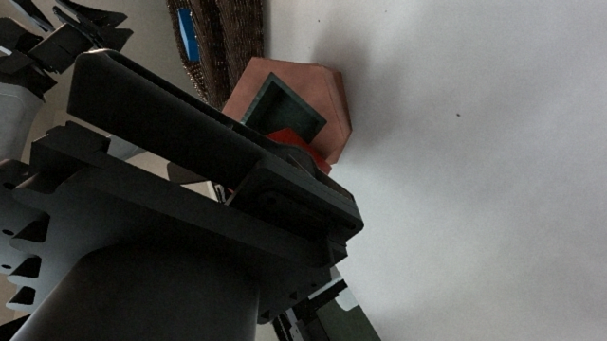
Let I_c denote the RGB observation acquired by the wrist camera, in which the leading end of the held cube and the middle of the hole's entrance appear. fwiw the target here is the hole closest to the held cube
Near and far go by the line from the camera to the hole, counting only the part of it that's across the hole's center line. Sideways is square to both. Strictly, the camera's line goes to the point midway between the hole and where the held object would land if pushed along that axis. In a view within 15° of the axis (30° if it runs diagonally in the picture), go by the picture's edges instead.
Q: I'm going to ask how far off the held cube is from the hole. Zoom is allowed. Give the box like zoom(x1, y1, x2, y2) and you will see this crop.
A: zoom(160, 30, 410, 280)
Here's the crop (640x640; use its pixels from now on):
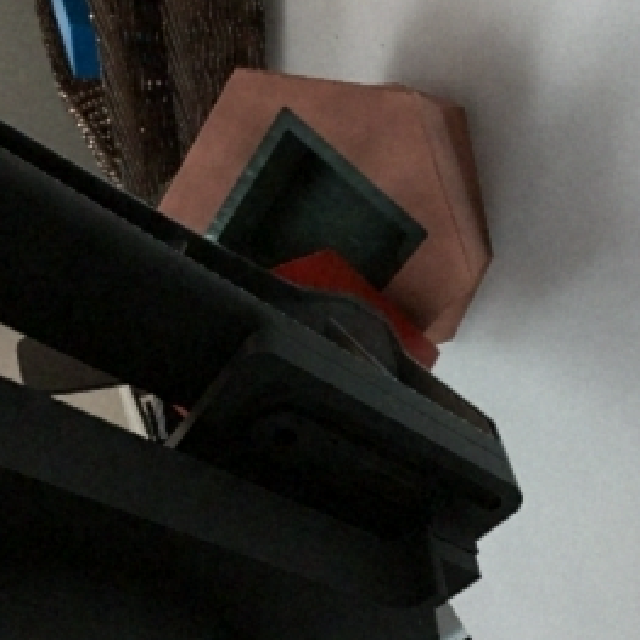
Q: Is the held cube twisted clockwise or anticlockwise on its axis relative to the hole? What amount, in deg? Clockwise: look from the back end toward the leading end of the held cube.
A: Clockwise, 1°
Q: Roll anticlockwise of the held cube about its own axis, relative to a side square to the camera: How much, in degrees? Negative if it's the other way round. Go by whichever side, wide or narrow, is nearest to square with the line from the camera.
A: 6
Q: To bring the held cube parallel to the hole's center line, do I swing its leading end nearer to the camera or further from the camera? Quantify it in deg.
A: 0°
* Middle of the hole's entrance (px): x=303, y=243
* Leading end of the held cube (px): x=341, y=349
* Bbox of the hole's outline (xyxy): [210, 127, 408, 346]
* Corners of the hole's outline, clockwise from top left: x=287, y=127, x=408, y=235, x=317, y=346, x=210, y=249
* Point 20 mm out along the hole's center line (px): x=277, y=250
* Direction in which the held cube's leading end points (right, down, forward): [0.30, -0.31, 0.90]
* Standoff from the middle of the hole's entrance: 1.3 mm
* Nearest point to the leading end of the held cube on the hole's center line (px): x=301, y=243
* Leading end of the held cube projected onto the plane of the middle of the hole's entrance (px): x=342, y=348
